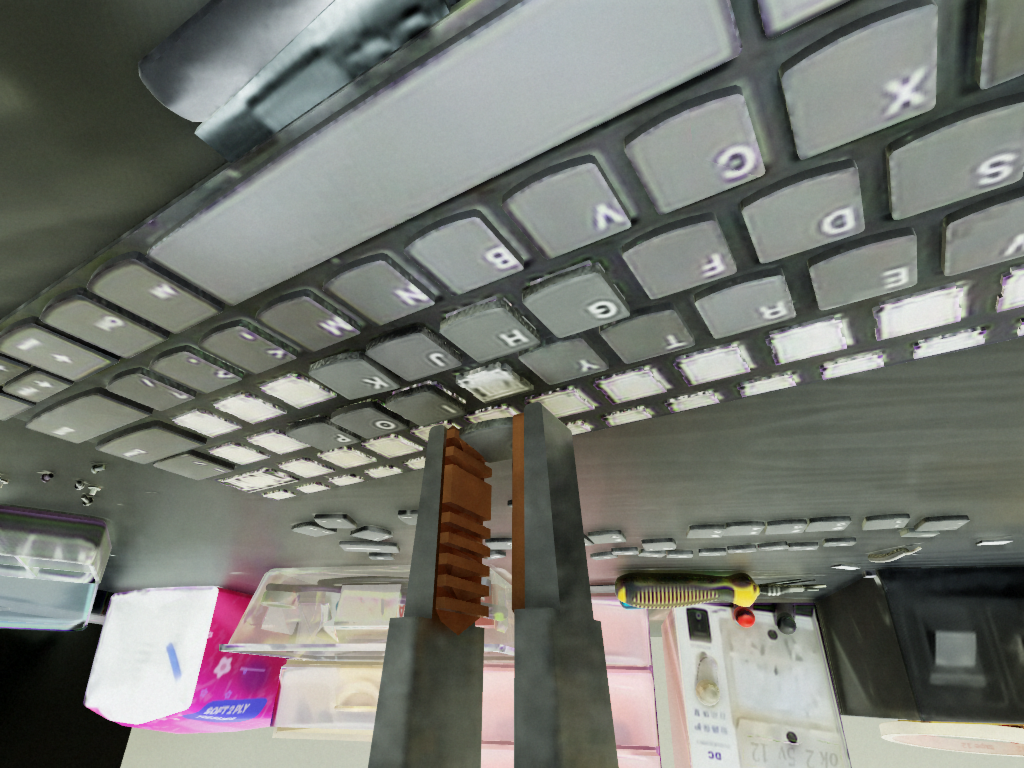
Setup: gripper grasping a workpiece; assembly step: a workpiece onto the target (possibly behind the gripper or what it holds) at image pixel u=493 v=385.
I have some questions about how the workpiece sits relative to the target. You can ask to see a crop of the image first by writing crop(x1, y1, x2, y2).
crop(400, 330, 580, 510)
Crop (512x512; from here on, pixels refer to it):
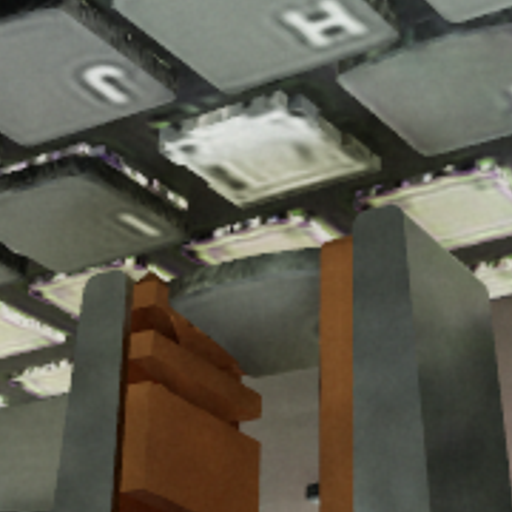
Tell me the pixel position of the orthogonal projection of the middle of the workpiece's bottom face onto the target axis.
x=259, y=302
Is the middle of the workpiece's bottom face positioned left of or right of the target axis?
right
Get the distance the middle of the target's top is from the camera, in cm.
13.3 cm
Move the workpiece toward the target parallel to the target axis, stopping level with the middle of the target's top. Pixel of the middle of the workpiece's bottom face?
x=294, y=157
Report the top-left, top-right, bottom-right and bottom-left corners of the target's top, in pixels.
x=148, y=144, x=292, y=100, x=380, y=171, x=242, y=209
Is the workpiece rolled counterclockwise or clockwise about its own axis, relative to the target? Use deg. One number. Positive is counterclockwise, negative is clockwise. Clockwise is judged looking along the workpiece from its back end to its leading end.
-5.1
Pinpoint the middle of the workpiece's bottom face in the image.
x=290, y=301
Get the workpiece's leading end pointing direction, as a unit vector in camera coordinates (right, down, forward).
[0.04, -0.84, 0.54]
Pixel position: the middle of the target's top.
x=265, y=158
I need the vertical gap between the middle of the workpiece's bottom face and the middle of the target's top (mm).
13 mm
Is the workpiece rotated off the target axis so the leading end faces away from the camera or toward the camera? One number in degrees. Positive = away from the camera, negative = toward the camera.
3.7
